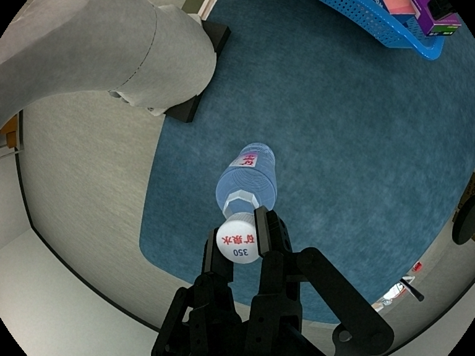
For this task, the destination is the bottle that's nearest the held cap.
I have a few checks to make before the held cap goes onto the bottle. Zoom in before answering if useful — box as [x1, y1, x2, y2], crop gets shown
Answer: [200, 180, 300, 280]
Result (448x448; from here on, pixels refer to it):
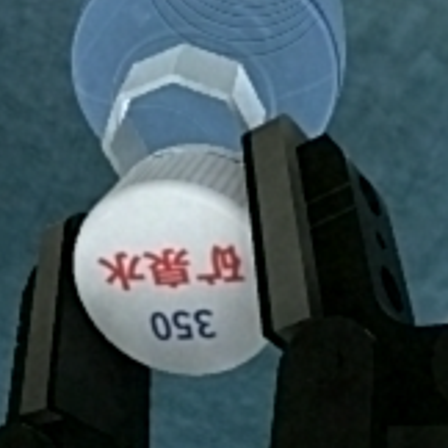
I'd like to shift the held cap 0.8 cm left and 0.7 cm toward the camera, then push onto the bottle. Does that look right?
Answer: Not yet. Tilt the held cap's rear end 10.0 deg right and 8.1 deg away from the camera, pivoting on its leading end. Then make that move, and slide it straight on.
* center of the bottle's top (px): (178, 146)
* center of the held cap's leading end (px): (205, 239)
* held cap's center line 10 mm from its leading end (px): (187, 265)
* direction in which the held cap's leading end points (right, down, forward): [0.31, -0.15, 0.94]
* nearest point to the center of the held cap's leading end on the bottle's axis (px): (164, 188)
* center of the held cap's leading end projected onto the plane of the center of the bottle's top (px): (215, 194)
